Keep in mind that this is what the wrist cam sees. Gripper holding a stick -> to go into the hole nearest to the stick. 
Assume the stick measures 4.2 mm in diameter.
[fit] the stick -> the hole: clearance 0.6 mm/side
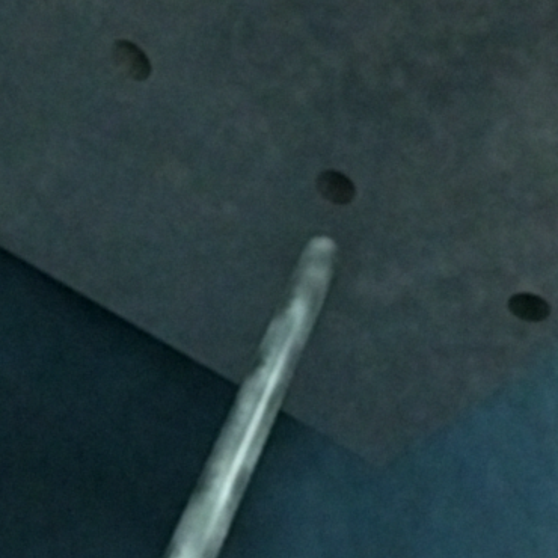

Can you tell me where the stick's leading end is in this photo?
(326, 245)

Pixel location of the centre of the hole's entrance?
(335, 187)

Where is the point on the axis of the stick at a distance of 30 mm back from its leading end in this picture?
(230, 464)

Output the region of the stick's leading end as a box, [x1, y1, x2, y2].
[309, 232, 343, 257]

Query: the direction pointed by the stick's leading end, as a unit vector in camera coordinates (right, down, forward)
[0.33, -0.79, 0.52]

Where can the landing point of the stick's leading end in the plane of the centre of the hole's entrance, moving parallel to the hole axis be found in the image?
(349, 204)

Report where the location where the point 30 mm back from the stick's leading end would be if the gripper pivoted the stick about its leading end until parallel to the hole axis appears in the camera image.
(212, 453)

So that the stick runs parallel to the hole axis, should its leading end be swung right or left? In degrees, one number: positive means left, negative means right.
-3.9

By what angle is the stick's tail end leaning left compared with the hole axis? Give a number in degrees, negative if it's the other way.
-3.9

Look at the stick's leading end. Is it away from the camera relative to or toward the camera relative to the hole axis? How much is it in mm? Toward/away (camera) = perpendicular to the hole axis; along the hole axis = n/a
away, 1.4 mm

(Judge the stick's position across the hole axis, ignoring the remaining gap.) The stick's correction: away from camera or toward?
Toward the camera.
